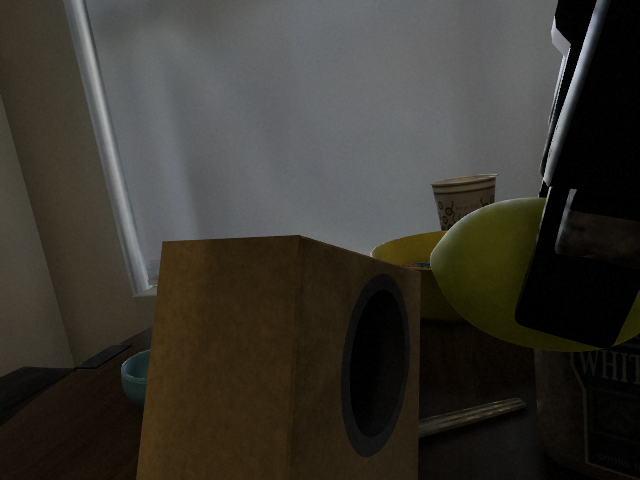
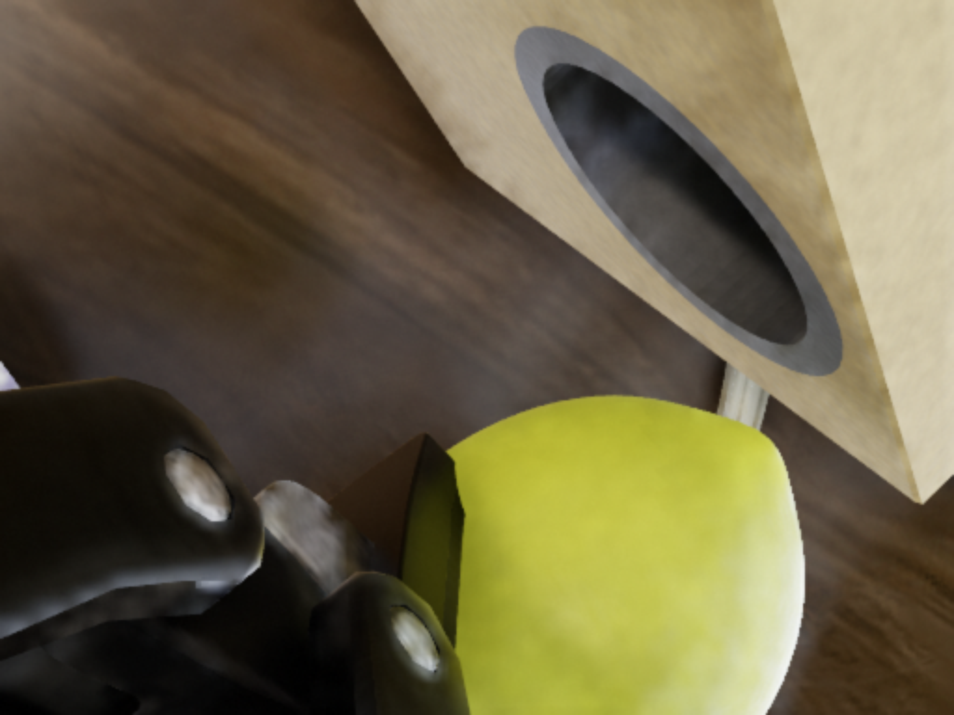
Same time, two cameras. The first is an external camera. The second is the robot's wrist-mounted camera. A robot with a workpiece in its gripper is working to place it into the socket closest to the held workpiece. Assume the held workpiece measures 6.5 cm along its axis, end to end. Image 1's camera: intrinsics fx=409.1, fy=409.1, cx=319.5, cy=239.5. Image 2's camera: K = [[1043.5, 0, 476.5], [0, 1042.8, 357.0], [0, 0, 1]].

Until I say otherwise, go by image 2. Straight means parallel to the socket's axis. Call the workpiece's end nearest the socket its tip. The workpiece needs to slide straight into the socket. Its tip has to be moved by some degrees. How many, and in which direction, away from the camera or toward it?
10.7 degrees, away from the camera.

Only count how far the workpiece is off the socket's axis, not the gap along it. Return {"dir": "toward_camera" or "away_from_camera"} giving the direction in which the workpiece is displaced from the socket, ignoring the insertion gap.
{"dir": "toward_camera"}

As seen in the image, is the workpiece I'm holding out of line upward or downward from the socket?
downward

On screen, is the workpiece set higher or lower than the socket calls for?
lower
